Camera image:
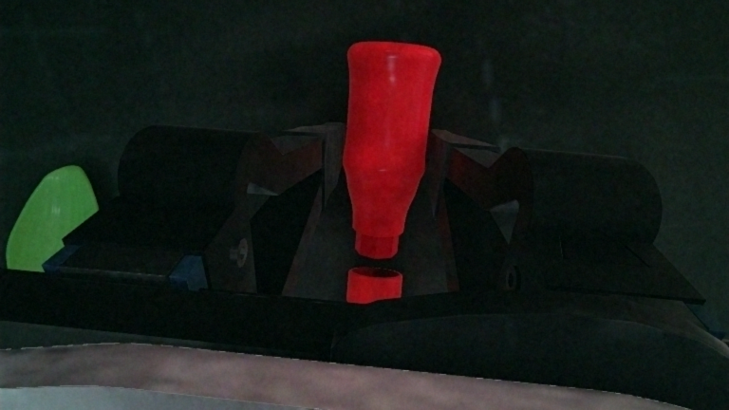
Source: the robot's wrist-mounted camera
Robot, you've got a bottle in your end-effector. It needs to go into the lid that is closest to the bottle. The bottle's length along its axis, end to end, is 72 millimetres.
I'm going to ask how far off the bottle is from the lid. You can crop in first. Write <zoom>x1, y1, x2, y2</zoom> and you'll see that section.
<zoom>250, 100, 480, 330</zoom>
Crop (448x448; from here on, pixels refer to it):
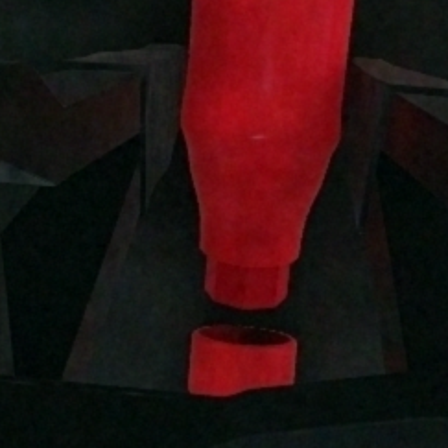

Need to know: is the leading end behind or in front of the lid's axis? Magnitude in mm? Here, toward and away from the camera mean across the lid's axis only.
0.1 mm in front

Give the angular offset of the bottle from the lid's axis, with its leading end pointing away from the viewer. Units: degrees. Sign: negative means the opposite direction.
15

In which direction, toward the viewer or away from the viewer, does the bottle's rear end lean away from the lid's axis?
Toward

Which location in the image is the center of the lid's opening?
(244, 335)

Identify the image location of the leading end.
(245, 292)

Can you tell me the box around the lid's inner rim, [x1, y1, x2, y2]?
[200, 326, 289, 345]

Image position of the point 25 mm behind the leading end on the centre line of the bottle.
(257, 168)

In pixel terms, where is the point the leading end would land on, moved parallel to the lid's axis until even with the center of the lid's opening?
(241, 335)
